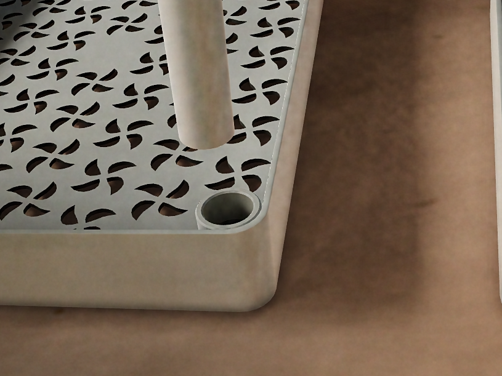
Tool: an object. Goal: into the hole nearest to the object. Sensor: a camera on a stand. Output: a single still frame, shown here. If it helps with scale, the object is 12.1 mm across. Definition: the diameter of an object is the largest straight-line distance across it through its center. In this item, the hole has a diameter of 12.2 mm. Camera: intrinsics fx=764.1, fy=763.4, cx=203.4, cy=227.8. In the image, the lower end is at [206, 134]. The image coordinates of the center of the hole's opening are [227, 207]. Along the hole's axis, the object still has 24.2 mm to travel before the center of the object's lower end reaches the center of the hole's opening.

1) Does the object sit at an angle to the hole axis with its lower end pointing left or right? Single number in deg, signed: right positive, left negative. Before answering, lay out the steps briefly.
Lower end at [206, 134]
20 mm back along its center line: [196, 51]
If it were straight, that would be at [191, 51]
The difference has a component of 5.2 px right
At about 4.99 px/mm, that's 5.2 / 4.99 = 1.0 mm
Its top leans asin(1.0 / 20) = 3° that way, so its lower end points left
So: -3
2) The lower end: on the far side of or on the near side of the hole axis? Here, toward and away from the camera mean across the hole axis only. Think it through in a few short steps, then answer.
Lower end at [206, 134], hole at [227, 207]
Gap along the axis ≈ 24.2 mm
Pushed straight in, it lands at [223, 218]
Its miss has a component of 10.0 px to the near side
Scale that way ≈ 2.61 px/mm
Offset = 10.0 / 2.61 = 3.8 mm
So: near side
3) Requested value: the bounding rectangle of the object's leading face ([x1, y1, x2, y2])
[179, 118, 234, 150]
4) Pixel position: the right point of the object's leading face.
[234, 130]
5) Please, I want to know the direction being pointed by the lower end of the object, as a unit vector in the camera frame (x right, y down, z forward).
[0.11, 0.74, 0.66]
